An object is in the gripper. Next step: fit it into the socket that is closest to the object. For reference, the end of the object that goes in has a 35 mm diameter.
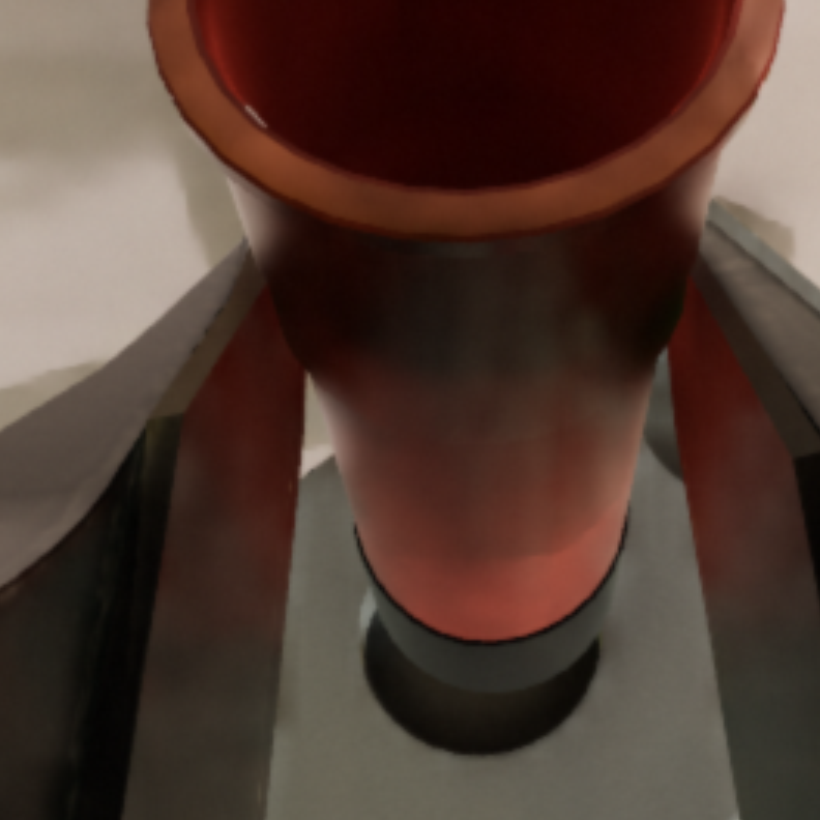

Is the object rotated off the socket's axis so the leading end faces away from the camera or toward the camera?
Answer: away
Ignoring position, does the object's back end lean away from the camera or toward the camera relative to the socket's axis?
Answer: toward
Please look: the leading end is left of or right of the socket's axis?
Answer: right
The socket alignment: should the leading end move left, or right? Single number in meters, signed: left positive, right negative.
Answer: 0.0025
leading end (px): [493, 565]
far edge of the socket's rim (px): [474, 512]
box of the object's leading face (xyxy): [371, 449, 616, 693]
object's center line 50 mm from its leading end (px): [487, 415]
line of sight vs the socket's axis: 21.2 deg
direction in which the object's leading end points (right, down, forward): [0.01, 0.61, 0.80]
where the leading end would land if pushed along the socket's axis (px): [496, 627]
